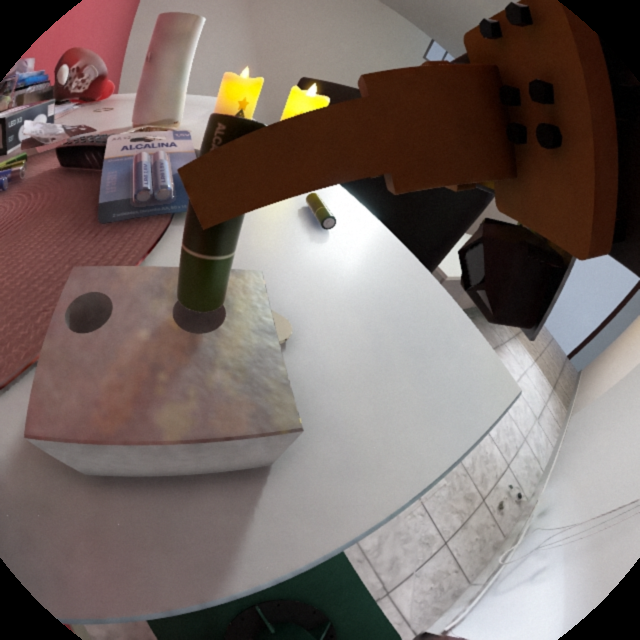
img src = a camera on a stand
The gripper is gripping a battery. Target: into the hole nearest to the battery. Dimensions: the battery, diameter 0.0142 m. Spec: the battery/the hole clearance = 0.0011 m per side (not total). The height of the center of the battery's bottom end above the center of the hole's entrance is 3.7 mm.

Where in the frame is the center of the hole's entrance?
[199, 311]
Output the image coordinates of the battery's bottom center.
[200, 301]
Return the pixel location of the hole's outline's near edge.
[198, 333]
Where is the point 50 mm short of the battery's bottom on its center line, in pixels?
[242, 118]
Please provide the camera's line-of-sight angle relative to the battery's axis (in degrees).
53 deg
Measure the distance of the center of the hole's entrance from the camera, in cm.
8.4 cm
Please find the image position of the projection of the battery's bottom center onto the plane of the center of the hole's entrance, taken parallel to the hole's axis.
[199, 310]
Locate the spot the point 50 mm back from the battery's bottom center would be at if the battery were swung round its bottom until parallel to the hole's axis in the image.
[227, 118]
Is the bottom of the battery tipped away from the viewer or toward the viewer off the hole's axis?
Toward
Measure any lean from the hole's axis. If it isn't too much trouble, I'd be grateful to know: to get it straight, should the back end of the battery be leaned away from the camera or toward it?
Toward
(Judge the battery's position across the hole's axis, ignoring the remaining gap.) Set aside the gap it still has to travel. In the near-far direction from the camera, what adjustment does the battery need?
Move it nearer the camera.
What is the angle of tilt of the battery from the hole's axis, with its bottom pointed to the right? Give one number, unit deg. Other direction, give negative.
-4
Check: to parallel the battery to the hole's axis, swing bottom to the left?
No
